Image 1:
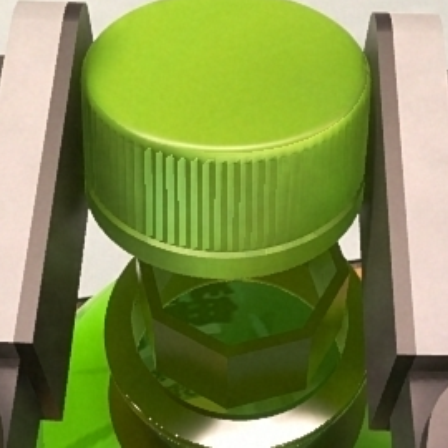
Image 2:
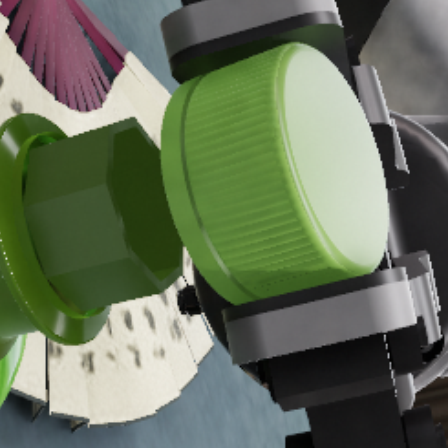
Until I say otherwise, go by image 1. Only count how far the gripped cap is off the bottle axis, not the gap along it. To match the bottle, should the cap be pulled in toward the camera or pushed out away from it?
Pulled in
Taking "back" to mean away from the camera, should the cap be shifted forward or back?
forward
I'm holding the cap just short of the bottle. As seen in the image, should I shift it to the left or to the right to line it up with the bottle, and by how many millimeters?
To the right, 2.1 mm
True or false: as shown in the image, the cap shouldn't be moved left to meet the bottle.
True
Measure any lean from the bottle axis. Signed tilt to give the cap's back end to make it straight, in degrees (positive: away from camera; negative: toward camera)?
-12°
